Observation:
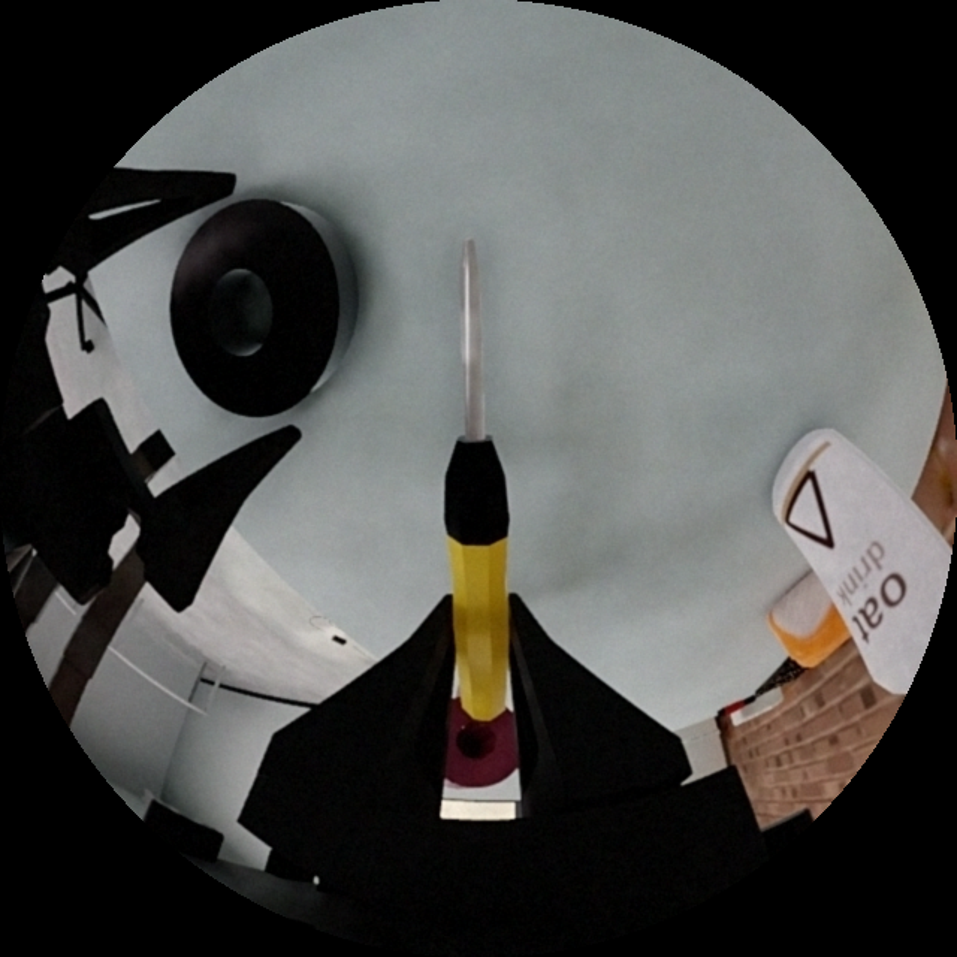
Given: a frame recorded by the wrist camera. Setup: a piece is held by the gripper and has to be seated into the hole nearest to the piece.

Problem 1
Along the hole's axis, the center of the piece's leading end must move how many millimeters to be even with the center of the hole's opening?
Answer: Can't tell exactly from this far: probably 6 to 24 mm. A closer look would help.

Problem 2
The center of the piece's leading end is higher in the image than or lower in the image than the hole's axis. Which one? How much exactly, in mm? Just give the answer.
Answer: Higher, 12.0 mm

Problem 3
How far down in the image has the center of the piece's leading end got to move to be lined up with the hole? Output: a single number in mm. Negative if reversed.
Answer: 12.0

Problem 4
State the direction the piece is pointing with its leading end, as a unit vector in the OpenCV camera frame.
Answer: [0.03, 0.93, 0.37]

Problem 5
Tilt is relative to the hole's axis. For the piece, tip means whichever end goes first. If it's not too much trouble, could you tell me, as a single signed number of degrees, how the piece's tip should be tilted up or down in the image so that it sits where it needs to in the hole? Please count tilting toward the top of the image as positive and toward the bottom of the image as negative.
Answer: +13.8°

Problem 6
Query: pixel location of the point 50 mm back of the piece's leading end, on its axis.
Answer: (482, 643)

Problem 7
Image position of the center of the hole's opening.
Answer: (476, 740)

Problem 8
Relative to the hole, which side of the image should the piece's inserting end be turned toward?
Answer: Left

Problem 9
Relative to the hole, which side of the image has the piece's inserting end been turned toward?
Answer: Right

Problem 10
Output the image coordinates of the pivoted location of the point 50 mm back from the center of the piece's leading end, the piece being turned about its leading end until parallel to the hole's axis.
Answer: (523, 673)

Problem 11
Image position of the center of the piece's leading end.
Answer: (485, 710)

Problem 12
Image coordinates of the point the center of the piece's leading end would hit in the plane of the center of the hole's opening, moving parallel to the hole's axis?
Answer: (475, 718)
